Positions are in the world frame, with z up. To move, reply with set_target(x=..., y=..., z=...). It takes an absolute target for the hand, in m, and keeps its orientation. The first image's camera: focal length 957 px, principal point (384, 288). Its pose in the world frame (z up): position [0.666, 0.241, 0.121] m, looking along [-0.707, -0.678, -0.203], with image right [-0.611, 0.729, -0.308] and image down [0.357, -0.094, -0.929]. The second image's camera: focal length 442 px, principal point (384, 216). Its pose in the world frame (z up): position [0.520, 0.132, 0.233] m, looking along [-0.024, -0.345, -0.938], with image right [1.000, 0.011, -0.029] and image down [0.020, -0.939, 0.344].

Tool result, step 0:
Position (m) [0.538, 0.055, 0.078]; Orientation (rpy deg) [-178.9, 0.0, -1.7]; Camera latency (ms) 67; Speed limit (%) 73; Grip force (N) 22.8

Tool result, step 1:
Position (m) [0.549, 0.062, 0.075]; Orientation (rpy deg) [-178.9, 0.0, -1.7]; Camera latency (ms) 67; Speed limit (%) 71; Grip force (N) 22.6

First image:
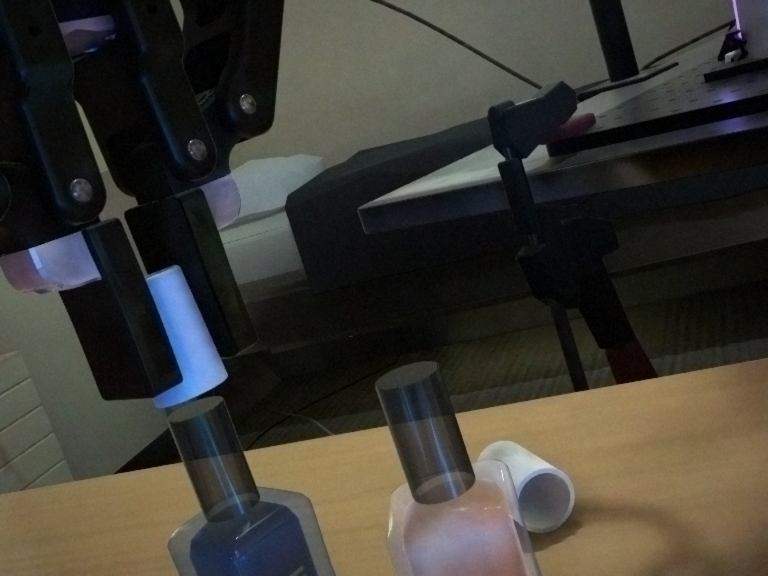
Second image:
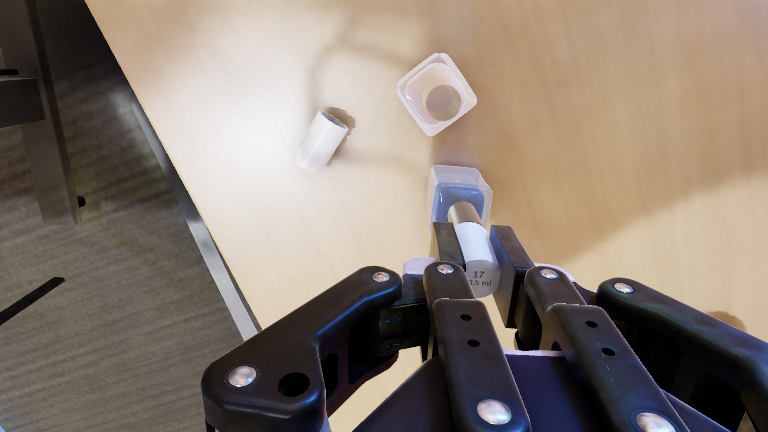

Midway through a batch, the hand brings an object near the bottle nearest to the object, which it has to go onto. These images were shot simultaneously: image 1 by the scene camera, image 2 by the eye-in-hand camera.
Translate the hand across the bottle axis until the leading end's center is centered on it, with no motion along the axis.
set_target(x=0.551, y=0.063, z=0.075)

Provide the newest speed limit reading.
71%
